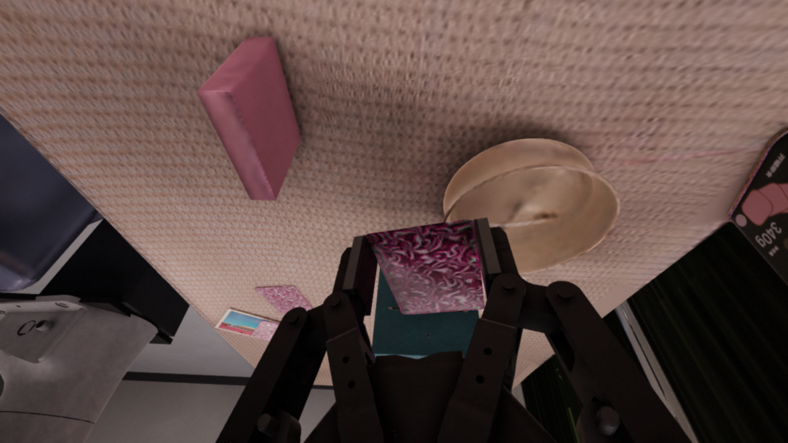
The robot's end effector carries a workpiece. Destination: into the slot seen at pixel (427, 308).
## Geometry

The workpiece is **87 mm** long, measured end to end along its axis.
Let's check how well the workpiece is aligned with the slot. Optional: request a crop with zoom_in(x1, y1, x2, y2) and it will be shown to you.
zoom_in(340, 180, 570, 410)
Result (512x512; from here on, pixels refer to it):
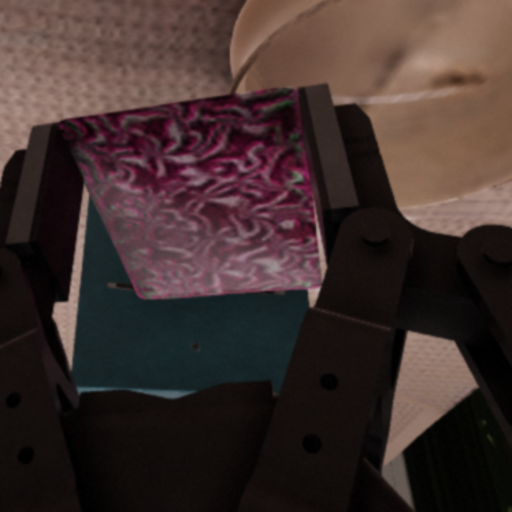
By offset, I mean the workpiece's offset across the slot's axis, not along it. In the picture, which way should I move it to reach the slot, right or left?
left
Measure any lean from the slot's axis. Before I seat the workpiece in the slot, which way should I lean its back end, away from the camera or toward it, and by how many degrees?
Toward the camera, by 3 degrees.
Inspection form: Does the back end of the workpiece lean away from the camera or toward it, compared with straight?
The back end leans 3° away from the camera.
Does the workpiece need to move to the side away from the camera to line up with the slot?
Yes
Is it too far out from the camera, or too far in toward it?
Too far in toward the camera, 19.4 mm.
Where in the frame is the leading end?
[228, 293]
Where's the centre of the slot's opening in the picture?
[195, 286]
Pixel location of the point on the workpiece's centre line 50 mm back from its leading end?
[200, 199]
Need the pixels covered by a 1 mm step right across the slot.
2.7
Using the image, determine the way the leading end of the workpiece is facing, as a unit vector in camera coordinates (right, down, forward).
[0.25, 0.69, 0.68]
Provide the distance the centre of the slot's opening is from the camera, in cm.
27.1 cm
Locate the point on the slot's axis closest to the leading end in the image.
[196, 234]
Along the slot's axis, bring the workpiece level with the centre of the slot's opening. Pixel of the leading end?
[222, 341]
